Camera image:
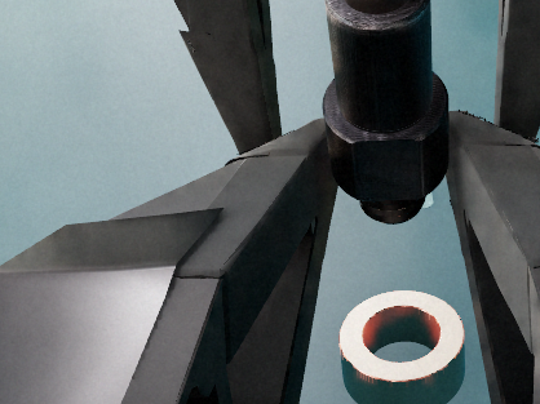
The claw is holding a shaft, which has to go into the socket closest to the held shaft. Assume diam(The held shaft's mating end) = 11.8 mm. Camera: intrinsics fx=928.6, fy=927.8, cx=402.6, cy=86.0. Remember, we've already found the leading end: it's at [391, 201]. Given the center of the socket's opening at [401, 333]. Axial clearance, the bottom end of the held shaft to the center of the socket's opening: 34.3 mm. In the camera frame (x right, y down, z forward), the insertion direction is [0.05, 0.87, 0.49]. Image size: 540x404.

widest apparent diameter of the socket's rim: 77 px
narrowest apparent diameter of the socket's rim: 56 px
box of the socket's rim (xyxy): [362, 305, 439, 362]
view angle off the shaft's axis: 37 degrees
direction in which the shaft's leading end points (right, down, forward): [0.04, 0.70, 0.72]
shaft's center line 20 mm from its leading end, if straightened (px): [385, 105]
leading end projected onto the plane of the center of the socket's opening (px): [400, 341]

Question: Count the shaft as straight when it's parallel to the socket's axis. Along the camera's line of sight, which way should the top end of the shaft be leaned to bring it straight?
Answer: Away from the camera

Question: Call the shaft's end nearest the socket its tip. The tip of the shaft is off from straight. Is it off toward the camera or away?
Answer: away

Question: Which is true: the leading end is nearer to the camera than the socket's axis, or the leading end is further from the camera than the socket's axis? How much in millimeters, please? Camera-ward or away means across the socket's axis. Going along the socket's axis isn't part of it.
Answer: 2 mm nearer
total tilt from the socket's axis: 16 degrees
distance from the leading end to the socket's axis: 2 mm
